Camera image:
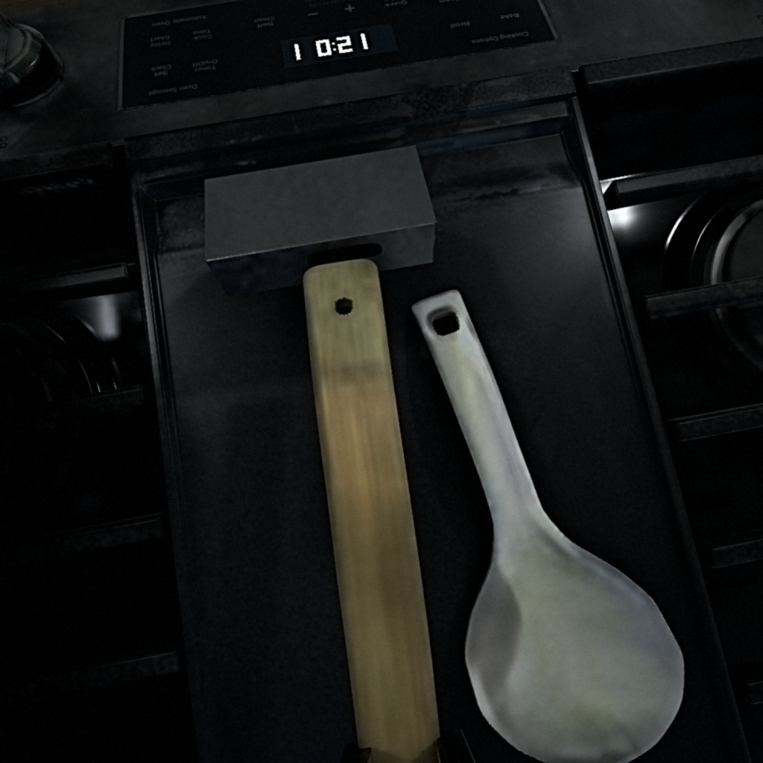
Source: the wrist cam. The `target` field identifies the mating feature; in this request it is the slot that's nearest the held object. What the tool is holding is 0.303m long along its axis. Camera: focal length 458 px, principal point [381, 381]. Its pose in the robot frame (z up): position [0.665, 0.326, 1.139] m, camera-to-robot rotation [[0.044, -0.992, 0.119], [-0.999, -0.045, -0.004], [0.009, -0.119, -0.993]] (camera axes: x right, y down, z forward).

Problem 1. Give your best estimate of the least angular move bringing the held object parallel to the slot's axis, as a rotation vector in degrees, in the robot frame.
[-1, 4, 1]

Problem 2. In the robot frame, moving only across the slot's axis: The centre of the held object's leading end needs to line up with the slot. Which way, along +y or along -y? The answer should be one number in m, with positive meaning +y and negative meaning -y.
-0.002

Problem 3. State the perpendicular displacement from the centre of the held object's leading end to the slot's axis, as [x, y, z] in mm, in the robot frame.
[-0.3, -2.4, -2.4]

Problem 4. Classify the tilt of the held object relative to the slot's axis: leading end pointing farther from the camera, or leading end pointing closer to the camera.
Closer

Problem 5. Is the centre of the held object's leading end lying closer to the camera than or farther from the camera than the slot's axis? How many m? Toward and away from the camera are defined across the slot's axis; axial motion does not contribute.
Closer, 0.002 m

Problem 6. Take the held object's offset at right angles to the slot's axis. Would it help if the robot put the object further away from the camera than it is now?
Yes

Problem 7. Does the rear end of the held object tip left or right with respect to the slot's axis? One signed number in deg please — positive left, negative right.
0.8

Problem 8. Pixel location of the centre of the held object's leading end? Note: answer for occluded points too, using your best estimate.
[339, 266]

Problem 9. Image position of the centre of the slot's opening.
[344, 254]

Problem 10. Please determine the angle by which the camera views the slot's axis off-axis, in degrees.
49.8 degrees

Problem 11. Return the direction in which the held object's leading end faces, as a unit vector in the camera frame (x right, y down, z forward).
[-0.15, -0.92, 0.35]

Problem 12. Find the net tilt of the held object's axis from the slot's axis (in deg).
3.8 degrees
